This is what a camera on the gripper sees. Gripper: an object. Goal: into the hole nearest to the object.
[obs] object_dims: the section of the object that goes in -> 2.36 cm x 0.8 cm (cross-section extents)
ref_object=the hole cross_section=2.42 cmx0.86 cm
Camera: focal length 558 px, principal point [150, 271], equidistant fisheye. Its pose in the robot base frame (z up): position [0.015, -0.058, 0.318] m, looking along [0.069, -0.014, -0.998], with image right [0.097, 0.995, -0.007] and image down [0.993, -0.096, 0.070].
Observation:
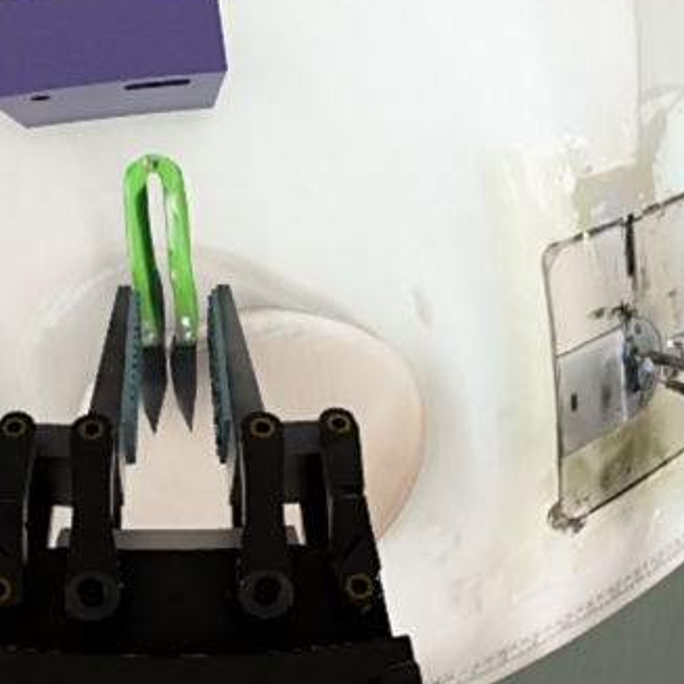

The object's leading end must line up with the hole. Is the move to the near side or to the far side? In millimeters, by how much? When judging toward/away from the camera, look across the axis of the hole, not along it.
Can't tell exactly from this view: probably between 6 mm to the near side and 7 mm to the far side. I'd look again from closer, or from another side.

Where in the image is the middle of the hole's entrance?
[156, 84]

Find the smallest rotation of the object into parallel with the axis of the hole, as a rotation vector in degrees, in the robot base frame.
[0, 0, 0]

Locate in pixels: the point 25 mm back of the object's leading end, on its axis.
[157, 223]

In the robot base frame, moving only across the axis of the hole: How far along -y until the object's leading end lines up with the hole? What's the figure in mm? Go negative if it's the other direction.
-5

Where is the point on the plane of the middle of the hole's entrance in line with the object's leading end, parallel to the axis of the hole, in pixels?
[143, 87]

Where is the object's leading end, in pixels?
[150, 155]

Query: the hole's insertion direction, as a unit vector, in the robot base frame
[-1.00, 0.00, 0.00]

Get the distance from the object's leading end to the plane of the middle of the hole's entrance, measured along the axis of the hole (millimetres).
26 mm

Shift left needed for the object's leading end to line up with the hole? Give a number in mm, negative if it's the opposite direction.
-5

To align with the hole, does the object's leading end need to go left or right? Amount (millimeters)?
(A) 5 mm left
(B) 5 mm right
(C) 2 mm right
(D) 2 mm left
B

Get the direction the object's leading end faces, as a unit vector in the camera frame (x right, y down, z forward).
[-0.10, -0.99, -0.07]

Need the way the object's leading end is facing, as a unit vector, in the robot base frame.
[-1.00, -0.01, 0.00]

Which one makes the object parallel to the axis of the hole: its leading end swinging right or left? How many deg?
0 deg

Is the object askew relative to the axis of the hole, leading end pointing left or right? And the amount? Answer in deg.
0 deg

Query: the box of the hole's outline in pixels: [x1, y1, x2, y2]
[124, 79, 190, 90]
